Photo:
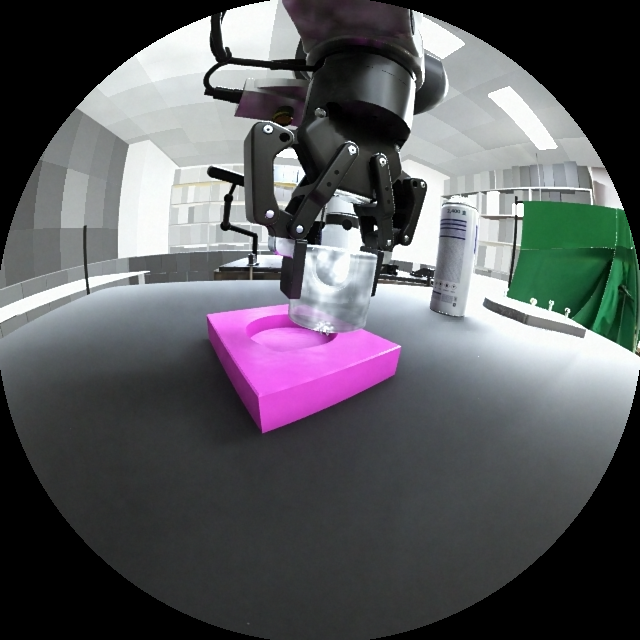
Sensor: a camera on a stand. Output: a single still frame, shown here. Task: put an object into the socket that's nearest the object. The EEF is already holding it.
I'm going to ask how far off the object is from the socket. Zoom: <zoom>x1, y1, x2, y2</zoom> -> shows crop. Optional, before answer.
<zoom>230, 190, 450, 410</zoom>
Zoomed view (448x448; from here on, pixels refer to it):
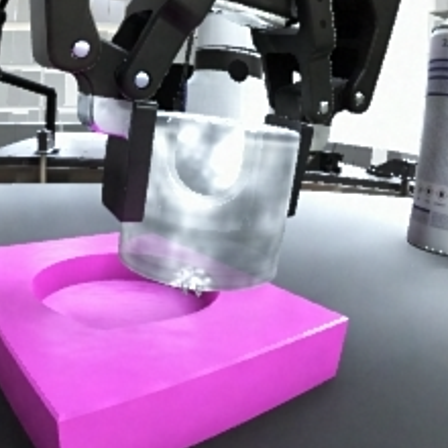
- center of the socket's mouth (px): [123, 283]
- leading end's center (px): [196, 259]
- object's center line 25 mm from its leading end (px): [205, 192]
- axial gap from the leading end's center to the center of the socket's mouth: 0.003 m
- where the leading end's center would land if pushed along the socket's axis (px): [196, 267]
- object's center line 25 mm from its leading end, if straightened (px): [201, 191]

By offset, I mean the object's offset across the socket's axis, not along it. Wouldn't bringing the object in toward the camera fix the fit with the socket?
Yes

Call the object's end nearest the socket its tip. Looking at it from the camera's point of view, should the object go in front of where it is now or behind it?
front

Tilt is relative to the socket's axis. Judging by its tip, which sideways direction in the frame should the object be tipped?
Right

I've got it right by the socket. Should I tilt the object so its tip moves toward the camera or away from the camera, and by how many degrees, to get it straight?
Tip toward the camera, 3°

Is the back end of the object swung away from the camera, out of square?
No
